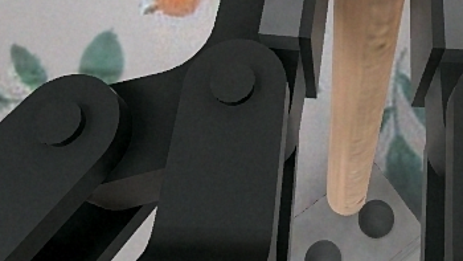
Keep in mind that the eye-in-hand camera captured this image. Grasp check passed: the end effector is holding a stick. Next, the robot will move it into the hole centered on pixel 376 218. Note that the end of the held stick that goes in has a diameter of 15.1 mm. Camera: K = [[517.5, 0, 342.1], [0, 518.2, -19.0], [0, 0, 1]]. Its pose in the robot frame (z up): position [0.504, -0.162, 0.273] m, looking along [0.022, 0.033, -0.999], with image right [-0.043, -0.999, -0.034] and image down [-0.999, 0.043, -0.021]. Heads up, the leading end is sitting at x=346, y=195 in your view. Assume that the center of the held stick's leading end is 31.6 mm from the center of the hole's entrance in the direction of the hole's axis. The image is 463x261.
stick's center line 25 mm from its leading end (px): x=348, y=171
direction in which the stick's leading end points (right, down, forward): [-0.03, 0.65, 0.76]
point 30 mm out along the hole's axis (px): x=373, y=200
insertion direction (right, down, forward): [0.09, 0.60, 0.80]
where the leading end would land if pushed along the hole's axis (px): x=352, y=215

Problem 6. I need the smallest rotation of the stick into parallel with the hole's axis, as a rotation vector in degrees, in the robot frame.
[-5, -4, 4]

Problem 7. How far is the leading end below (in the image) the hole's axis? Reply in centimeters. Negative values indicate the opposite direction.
-0.1

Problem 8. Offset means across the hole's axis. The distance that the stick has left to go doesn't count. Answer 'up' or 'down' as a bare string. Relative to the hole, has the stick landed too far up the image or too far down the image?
up

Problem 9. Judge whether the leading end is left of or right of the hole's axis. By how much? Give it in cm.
1.0 cm left

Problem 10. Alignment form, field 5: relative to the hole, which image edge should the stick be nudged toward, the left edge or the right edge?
Right edge

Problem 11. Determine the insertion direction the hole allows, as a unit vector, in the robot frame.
[-0.59, -0.04, -0.81]

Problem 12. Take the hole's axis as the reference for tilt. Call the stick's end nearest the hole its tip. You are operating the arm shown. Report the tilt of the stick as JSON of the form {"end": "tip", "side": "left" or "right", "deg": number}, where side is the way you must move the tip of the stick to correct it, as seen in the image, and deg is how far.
{"end": "tip", "side": "right", "deg": 7}

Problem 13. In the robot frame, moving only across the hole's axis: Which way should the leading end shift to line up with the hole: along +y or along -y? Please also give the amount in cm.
1.0 cm -y

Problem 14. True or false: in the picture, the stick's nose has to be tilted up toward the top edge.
True

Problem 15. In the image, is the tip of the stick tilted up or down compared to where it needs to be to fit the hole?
down
